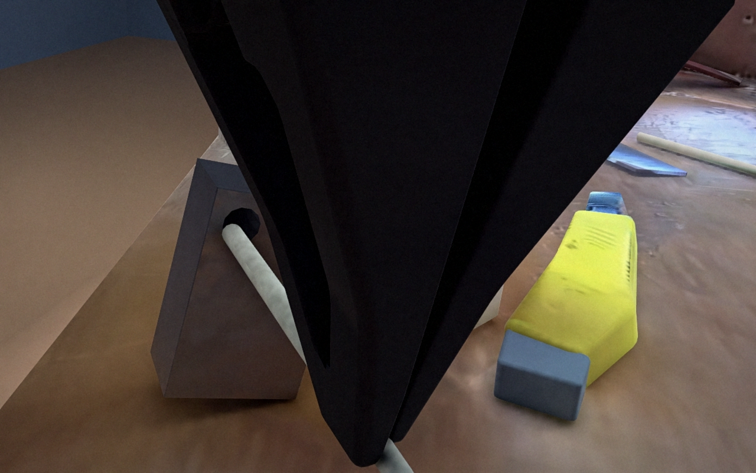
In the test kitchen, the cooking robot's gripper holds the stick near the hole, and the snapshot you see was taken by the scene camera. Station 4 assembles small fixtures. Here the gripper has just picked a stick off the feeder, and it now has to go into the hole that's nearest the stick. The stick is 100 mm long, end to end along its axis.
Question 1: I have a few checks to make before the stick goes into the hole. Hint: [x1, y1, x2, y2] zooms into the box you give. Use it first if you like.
[190, 180, 290, 280]
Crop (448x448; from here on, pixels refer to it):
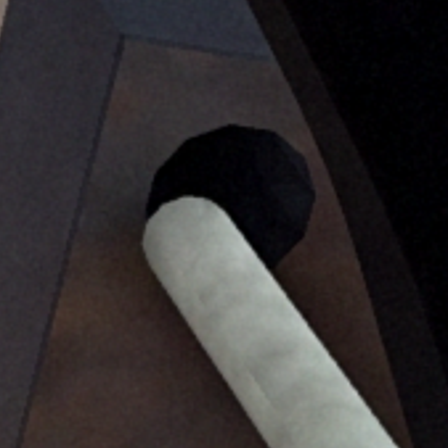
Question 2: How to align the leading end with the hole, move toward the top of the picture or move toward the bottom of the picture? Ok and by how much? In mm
0.8 mm up
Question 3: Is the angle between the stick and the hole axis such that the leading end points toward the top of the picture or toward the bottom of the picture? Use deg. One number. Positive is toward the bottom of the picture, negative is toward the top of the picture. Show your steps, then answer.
Leading end at [186, 237]
20 mm back along its center line: [299, 398]
If it were straight, that would be at [291, 402]
The difference has a component of 2.1 px toward the top of the picture
At about 18.27 px/mm, that's 2.1 / 18.27 = 0.1 mm
Its rear end leans asin(0.1 / 20) = 0° that way
Answer: 0
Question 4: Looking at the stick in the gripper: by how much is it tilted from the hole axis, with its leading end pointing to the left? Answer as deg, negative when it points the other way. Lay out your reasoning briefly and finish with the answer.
Leading end at [186, 237]
20 mm back along its center line: [299, 398]
If it were straight, that would be at [291, 402]
The difference has a component of 7.6 px to the right
At about 20.7 px/mm, that's 7.6 / 20.7 = 0.4 mm
Its rear end leans asin(0.4 / 20) = 1° that way, so its leading end points to the left
Answer: 1
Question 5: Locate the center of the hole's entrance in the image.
[231, 204]
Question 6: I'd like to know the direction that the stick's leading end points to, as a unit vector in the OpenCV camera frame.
[-0.43, -0.39, 0.81]
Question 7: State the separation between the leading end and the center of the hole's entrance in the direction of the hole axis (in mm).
1.3
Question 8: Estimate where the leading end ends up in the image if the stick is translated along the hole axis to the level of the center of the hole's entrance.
[180, 227]
